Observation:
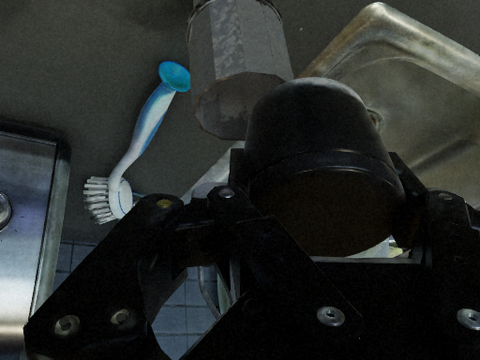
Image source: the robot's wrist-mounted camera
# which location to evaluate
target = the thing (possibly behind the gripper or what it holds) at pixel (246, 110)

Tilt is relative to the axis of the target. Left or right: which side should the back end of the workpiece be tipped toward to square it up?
Right

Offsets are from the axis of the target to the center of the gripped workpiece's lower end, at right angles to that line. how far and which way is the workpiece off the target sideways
25.0 mm right

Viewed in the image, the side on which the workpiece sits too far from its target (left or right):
Right

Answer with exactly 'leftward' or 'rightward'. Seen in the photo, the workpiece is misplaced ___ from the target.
rightward

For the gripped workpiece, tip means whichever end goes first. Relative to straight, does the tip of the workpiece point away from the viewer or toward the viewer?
away

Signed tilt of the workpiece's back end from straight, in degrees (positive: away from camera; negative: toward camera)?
-11°
